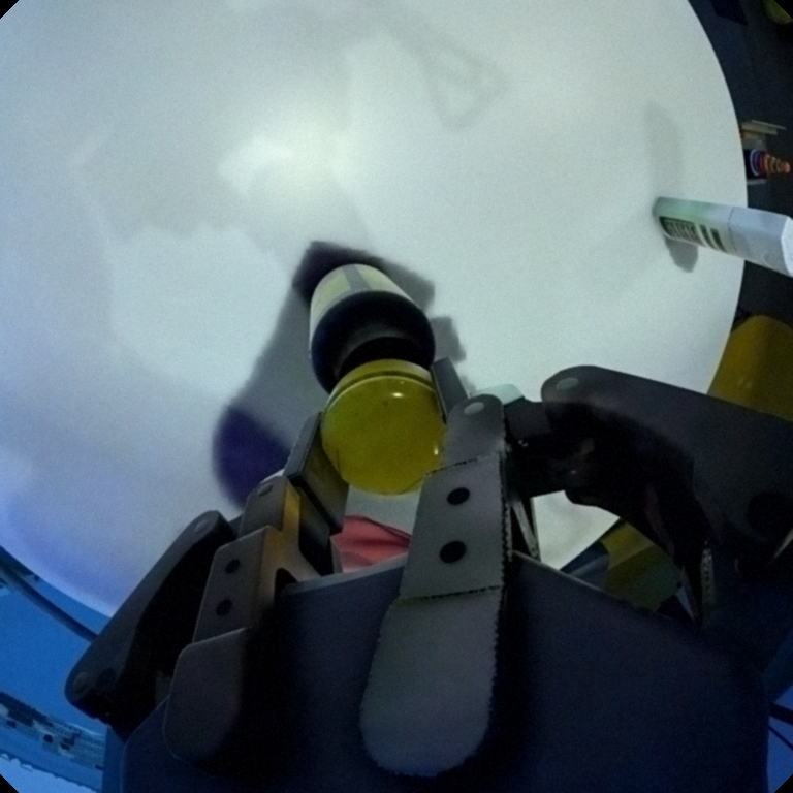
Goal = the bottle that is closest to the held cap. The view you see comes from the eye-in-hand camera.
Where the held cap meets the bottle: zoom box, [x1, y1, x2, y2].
[290, 290, 520, 520]
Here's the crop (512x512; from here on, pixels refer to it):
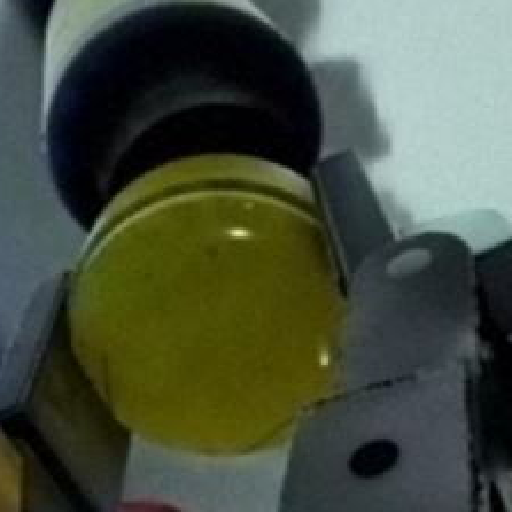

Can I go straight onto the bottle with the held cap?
Not yet. Tilt the held cap's tail end 9° to the right and 7° away from the viewer, pivoting on its leading end. Move the held cap 3.1 mm to the right and 8.4 mm toward the viewer. Then guide it straight on.

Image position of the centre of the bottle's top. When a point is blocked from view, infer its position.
(213,205)

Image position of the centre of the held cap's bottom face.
(220,287)

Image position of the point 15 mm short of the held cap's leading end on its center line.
(221,342)

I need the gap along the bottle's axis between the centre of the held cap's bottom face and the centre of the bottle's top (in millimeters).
8.2 mm

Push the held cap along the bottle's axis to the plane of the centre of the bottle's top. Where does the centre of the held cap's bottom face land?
(211,259)
